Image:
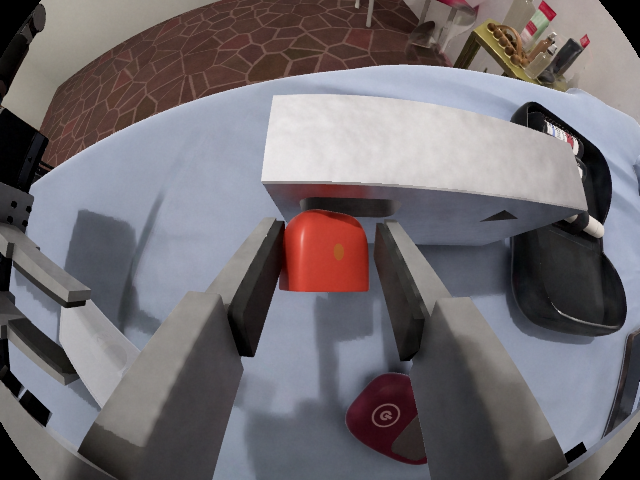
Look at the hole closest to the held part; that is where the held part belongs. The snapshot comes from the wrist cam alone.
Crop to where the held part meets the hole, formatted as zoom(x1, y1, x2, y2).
zoom(220, 110, 460, 350)
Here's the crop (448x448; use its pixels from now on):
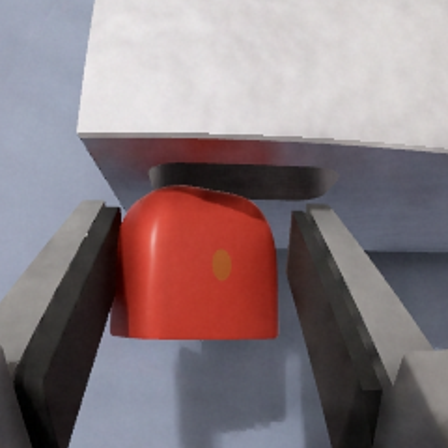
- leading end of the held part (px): [198, 194]
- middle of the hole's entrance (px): [242, 183]
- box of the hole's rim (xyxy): [144, 162, 348, 201]
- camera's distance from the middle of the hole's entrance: 8.6 cm
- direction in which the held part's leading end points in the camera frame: [0.02, -0.98, 0.17]
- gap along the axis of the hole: 2.3 mm
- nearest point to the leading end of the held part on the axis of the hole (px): [242, 195]
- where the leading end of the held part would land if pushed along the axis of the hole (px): [198, 182]

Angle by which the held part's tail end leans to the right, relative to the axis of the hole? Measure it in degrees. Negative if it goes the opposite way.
0

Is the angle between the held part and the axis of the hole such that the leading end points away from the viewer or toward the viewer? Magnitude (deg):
0 degrees

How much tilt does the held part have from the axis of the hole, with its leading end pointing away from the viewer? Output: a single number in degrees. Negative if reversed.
0

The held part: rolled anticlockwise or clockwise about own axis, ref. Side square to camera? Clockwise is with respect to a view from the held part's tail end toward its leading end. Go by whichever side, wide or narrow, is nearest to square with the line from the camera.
clockwise

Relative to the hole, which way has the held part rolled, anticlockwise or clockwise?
clockwise

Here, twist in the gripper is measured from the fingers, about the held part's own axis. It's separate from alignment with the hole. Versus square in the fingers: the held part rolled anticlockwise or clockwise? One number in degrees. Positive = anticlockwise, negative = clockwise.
-31
